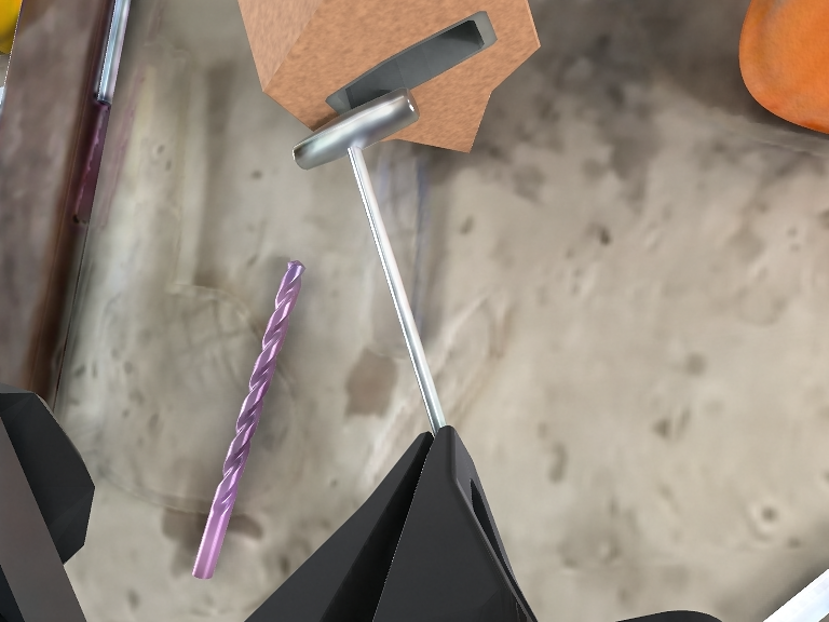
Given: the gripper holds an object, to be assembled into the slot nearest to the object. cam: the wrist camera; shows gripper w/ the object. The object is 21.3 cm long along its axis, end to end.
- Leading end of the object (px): [348, 114]
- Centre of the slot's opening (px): [409, 69]
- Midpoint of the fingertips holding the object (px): [445, 446]
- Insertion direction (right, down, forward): [-0.29, -0.93, 0.23]
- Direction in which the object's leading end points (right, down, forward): [-0.30, -0.93, 0.22]
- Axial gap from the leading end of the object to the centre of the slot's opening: 1.8 mm
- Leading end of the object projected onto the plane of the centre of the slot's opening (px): [347, 109]
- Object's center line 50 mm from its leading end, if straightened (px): [398, 271]
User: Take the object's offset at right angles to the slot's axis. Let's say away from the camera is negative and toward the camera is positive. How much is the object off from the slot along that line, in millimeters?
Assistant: -7.8 mm
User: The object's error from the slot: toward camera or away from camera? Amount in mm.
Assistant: Away from camera, 7.8 mm.
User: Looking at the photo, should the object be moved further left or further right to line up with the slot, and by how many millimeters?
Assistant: Further right, 20.2 mm
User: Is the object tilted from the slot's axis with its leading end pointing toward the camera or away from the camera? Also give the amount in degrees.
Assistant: Toward, 1.0°
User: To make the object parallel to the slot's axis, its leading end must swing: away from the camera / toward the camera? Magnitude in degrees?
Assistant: Away, 1.0°
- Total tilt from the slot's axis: 1.0°
